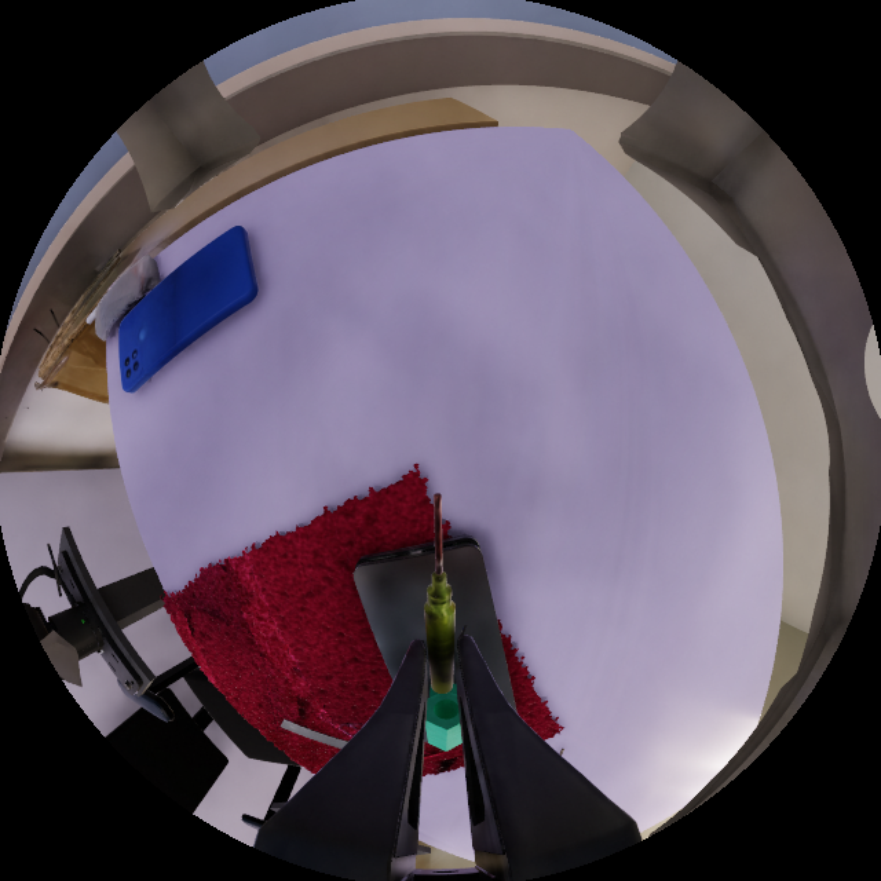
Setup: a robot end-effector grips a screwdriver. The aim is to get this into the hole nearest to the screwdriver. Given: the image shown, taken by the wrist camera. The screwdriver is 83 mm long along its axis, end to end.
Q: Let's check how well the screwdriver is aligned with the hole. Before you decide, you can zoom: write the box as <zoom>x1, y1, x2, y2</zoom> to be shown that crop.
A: <zoom>360, 630, 500, 770</zoom>
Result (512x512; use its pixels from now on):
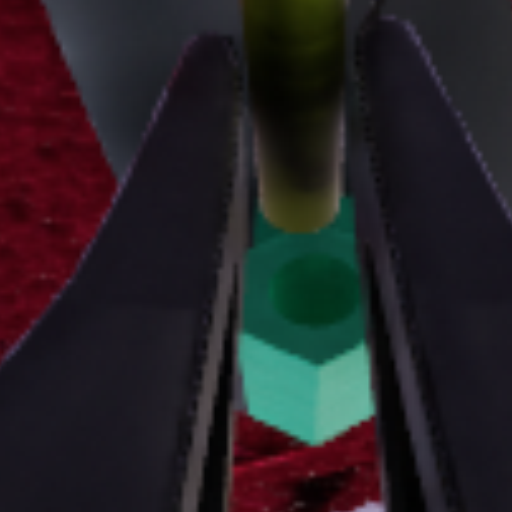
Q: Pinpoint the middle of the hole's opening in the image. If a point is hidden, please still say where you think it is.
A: (315, 290)
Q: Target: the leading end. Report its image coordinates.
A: (300, 204)
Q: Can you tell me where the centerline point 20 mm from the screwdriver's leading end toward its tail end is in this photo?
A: (297, 105)
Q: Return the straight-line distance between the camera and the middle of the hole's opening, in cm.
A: 14.7 cm
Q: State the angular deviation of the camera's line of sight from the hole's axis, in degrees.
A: 21
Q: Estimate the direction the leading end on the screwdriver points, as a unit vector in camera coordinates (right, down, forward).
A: [0.02, 0.96, 0.27]
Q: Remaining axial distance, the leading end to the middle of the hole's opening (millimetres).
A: 21.6 mm
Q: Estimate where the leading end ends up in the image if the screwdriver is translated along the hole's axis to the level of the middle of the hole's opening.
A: (300, 275)
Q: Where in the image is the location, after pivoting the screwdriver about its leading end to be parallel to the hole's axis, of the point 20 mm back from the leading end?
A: (299, 116)
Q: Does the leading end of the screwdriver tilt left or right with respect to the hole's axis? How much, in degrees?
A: 1° right
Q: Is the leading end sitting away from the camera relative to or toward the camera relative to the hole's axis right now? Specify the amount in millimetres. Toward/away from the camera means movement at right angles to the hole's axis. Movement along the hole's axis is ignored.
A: 2.1 mm away
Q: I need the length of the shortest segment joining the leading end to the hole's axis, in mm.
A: 2.7
